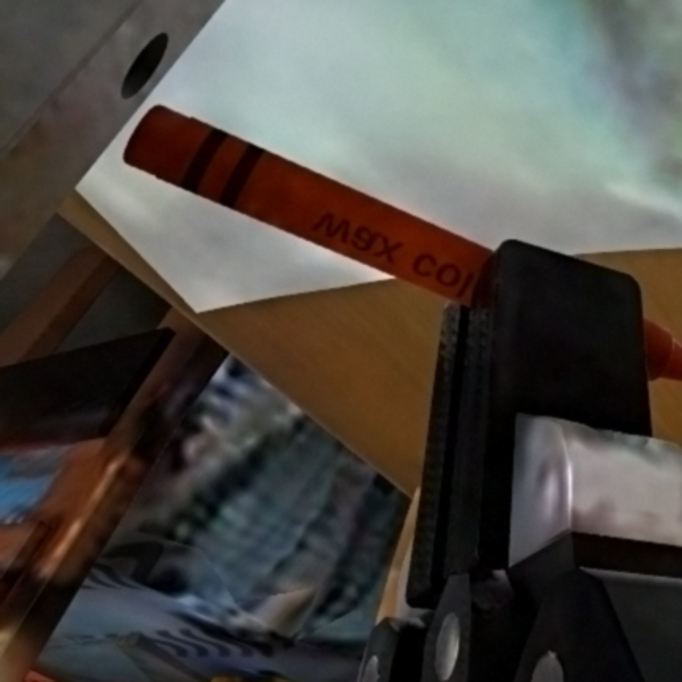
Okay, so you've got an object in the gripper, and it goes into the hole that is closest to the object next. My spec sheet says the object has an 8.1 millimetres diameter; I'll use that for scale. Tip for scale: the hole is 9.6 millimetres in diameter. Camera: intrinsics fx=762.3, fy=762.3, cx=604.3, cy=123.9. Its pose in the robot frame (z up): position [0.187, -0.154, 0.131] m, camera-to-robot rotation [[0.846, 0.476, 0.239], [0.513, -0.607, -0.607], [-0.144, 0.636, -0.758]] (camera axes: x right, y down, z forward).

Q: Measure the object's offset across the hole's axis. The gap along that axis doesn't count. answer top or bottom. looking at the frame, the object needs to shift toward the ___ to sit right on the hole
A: top

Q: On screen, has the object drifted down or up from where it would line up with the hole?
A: Down

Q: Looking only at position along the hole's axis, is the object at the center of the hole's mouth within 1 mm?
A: No

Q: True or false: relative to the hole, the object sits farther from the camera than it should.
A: False

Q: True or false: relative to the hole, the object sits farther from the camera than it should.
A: False

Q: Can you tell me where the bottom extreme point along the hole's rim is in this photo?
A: (123, 99)

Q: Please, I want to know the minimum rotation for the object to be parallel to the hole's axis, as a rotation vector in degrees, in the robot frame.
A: [0, -3, 1]

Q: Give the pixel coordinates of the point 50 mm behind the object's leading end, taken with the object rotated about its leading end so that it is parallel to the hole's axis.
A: (513, 310)

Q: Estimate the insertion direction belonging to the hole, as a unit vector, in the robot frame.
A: [-1.00, 0.00, 0.00]

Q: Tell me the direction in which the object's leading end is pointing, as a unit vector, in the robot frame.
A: [-1.00, 0.01, 0.06]

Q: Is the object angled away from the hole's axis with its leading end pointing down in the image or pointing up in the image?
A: Down

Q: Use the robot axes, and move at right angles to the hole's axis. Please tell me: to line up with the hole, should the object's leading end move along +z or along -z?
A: -z

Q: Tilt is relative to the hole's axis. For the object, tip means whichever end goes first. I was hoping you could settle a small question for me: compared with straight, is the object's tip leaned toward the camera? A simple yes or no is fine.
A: Yes

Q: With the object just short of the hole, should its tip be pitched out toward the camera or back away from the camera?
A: Back away from the camera

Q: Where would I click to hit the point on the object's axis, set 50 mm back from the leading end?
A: (516, 294)

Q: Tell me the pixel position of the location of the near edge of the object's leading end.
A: (132, 130)

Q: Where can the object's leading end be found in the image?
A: (140, 132)

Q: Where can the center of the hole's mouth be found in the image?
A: (145, 65)

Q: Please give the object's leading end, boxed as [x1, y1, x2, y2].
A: [120, 102, 158, 162]

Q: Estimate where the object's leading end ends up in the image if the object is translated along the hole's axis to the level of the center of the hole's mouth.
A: (94, 110)
